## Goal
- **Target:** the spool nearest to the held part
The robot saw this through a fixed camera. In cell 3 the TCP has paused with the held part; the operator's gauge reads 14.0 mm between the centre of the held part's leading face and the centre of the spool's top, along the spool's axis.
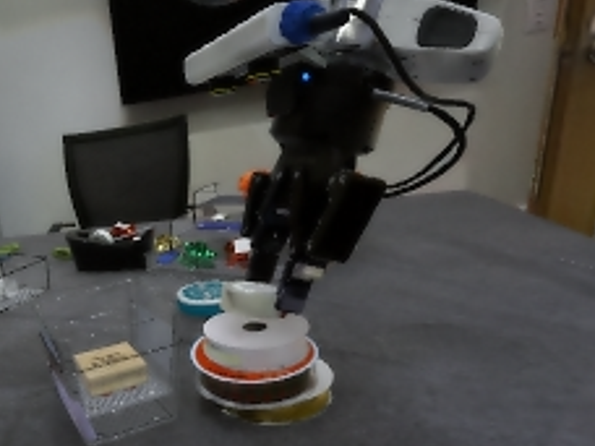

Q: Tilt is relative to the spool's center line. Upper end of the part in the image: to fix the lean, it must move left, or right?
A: left
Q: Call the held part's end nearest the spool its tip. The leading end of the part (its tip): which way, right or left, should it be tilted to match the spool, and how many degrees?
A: Right, 9°
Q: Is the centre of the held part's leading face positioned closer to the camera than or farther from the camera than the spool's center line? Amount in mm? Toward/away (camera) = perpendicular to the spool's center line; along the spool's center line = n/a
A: Hard to tell from this view: probably between 14.0 mm closer and 8.0 mm farther. I'd look again from closer, or from another side.
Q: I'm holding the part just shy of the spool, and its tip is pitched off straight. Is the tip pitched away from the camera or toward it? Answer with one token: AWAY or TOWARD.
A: TOWARD
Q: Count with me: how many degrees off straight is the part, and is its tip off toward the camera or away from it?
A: 9 degrees, toward the camera.
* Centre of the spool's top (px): (254, 326)
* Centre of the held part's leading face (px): (253, 310)
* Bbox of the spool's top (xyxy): [203, 307, 308, 348]
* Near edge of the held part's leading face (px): (255, 318)
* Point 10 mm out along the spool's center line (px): (254, 314)
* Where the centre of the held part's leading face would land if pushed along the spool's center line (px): (254, 325)
